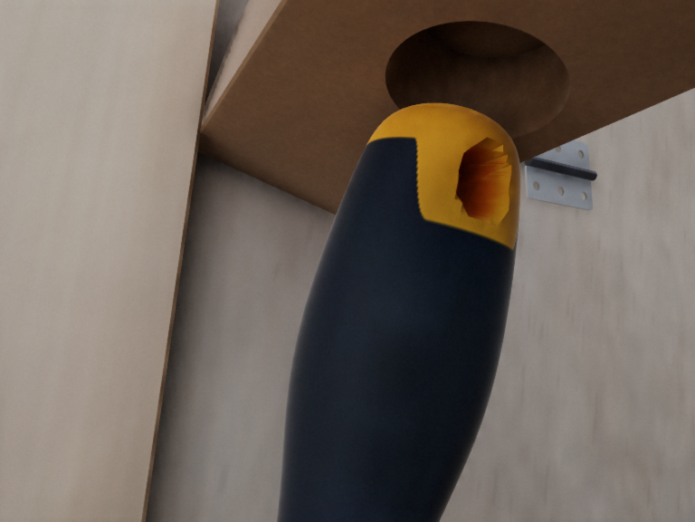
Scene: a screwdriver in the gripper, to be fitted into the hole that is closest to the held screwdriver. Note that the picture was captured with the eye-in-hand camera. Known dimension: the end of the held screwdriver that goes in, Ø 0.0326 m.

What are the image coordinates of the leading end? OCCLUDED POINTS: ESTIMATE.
[453, 115]
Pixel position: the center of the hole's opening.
[472, 89]
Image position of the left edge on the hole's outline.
[383, 74]
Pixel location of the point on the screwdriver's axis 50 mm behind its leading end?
[385, 386]
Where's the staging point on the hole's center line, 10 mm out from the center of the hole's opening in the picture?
[463, 135]
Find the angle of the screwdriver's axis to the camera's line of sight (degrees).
69°
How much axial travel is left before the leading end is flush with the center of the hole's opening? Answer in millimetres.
6.7 mm
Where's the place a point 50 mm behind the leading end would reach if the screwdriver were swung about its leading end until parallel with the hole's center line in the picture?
[392, 388]
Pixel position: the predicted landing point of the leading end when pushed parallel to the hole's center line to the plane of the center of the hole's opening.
[460, 84]
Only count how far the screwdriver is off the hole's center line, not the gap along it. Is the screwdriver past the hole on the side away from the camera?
No
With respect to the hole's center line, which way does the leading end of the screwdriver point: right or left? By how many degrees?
Right, 1°
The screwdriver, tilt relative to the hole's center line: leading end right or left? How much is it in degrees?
Right, 1°
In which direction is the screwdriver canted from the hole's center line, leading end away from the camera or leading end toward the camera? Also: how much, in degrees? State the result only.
Toward, 14°
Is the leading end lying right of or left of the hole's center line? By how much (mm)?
Left, 2.5 mm
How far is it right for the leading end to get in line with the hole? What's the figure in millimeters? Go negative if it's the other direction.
2.5
